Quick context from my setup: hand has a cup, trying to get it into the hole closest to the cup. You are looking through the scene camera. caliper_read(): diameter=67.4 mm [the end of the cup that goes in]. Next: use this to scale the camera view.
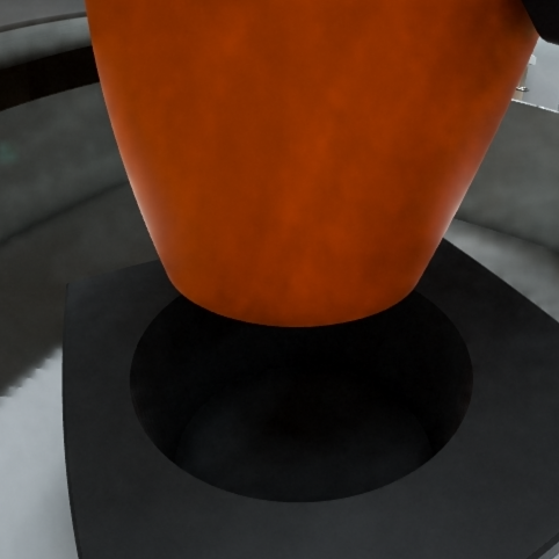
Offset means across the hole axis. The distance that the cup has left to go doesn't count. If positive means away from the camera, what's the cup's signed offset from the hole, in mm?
+7.5 mm
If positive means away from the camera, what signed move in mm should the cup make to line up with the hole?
-7.5 mm
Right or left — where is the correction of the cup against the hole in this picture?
Right
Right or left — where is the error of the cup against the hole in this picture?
Left
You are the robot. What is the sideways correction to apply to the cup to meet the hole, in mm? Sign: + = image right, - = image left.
+1.3 mm
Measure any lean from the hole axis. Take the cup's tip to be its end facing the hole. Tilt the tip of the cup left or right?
Right
